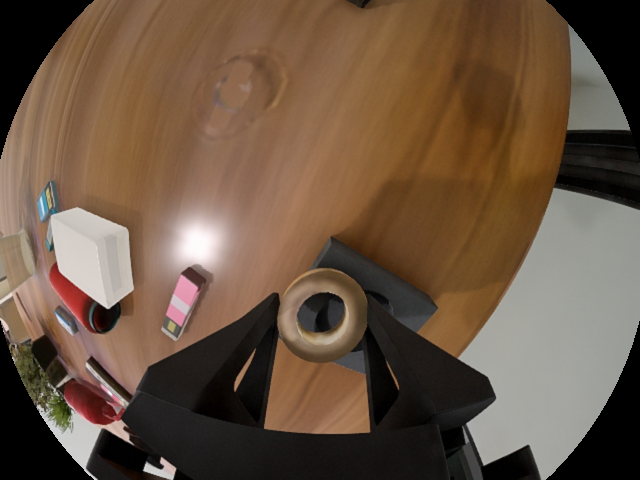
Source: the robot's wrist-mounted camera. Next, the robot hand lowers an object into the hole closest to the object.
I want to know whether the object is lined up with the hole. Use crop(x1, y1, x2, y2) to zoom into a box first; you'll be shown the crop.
crop(220, 140, 490, 410)
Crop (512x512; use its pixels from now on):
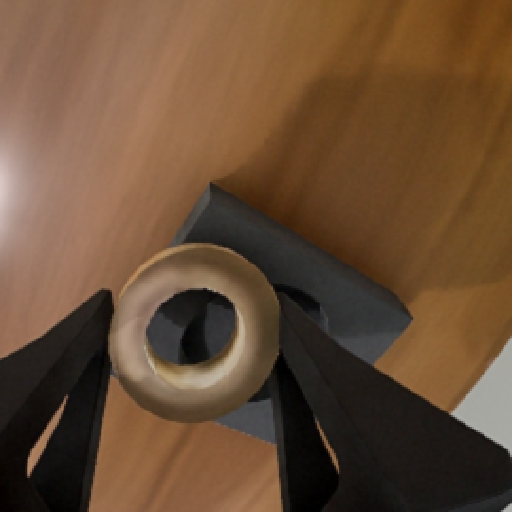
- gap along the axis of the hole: 12 mm
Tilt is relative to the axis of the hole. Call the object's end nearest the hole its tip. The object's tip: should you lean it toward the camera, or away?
toward
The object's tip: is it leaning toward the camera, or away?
away
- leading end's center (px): [189, 322]
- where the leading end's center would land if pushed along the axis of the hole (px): [191, 301]
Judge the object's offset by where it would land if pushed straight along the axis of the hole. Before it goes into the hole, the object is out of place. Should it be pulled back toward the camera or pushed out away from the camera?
Pushed out
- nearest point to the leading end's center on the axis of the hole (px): [257, 372]
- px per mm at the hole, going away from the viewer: 2.4
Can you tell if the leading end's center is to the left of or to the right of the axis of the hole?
left
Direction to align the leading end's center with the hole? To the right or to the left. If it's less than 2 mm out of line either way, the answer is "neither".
right
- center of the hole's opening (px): [254, 349]
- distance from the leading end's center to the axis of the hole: 28 mm
